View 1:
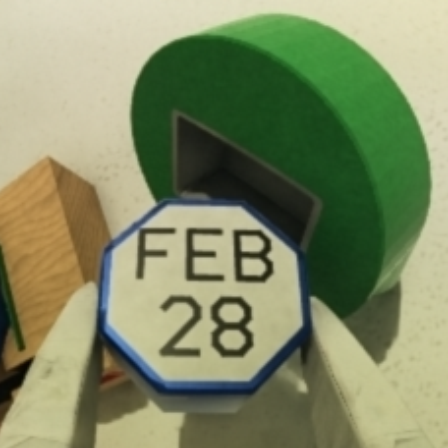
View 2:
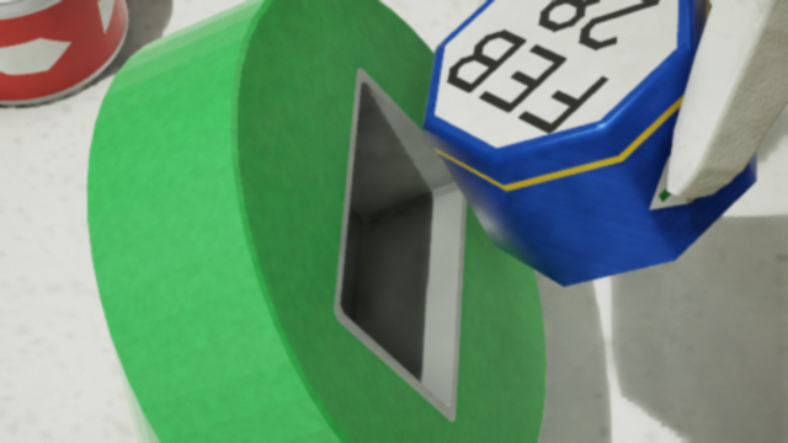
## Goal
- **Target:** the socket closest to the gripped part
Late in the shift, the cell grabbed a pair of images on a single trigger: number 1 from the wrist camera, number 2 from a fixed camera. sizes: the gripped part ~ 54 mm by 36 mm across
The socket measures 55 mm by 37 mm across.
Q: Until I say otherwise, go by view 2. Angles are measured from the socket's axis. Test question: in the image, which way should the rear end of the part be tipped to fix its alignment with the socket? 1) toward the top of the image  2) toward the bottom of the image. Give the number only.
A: 1
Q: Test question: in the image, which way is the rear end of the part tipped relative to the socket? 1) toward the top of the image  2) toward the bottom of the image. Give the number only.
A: 2
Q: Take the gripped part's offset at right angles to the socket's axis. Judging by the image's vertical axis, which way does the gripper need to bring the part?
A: Down
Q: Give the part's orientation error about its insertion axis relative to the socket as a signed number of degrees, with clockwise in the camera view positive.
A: 7°
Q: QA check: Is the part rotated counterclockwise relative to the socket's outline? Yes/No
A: No
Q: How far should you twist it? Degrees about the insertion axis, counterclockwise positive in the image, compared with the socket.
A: +7
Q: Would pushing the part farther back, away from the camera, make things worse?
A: Yes
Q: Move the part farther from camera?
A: No
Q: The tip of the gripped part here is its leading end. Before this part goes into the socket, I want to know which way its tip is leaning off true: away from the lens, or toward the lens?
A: Toward the lens
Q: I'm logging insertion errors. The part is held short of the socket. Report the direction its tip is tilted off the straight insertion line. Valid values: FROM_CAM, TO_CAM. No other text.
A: TO_CAM
